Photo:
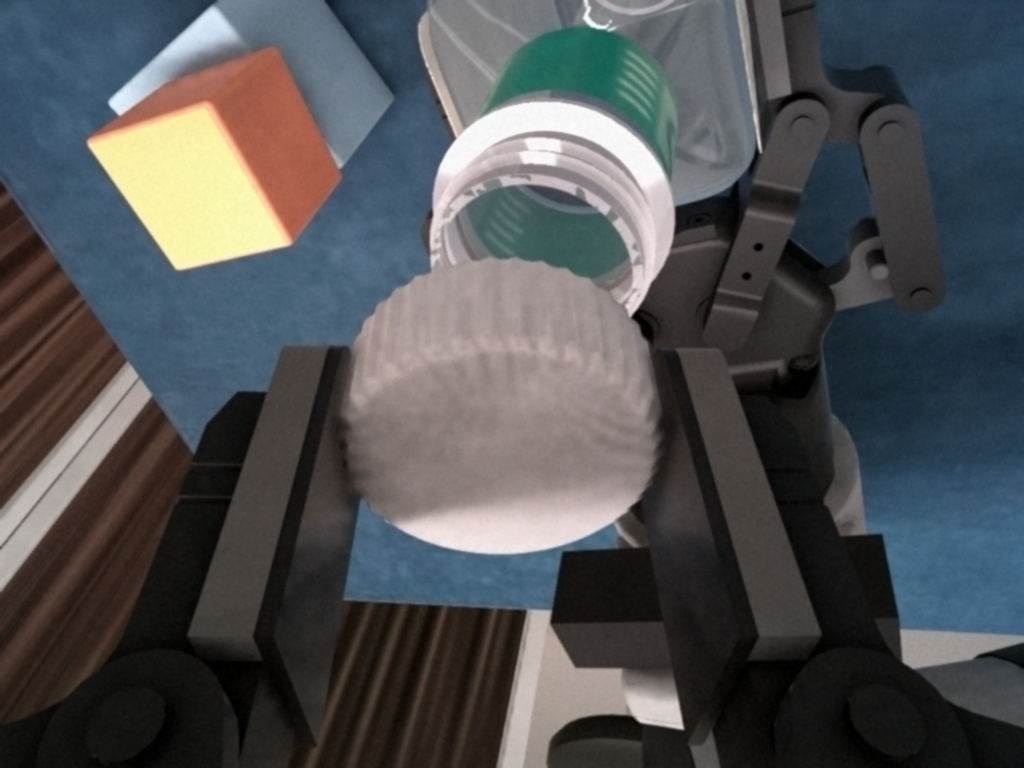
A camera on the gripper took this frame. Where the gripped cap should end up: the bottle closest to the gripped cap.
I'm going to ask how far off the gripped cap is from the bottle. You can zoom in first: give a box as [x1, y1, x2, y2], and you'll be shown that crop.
[250, 120, 830, 700]
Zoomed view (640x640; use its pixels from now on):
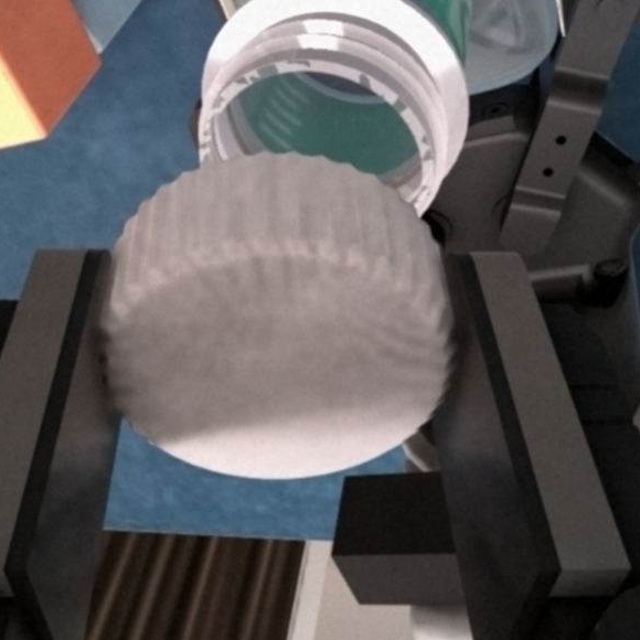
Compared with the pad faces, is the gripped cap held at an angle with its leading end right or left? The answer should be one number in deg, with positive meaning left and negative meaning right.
0
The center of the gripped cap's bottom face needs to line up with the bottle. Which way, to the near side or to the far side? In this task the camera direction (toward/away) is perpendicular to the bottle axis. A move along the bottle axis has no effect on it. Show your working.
Leading end at [276, 287], bottle at [313, 170]
Gap along the axis ≈ 19.8 mm
Pushed straight on, it lands at [307, 185]
Its miss has a component of 16.7 px to the far side
Scale that way ≈ 6.37 px/mm
Offset = 16.7 / 6.37 = 2.6 mm
Final answer: near side
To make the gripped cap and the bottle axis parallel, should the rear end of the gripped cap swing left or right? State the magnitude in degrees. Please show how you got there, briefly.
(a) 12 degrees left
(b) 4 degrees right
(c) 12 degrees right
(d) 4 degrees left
Leading end at [276, 287]
10 mm back along its center line: [277, 353]
If it were straight, that would be at [257, 351]
The difference has a component of 19.0 px right
At about 9.68 px/mm, that's 19.0 / 9.68 = 2.0 mm
Its rear end leans asin(2.0 / 10) = 12° that way, so its leading end points left
Final answer: a
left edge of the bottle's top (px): [198, 135]
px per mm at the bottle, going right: 7.9
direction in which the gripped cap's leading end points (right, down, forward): [-0.01, -0.68, 0.73]
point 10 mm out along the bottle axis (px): [299, 218]
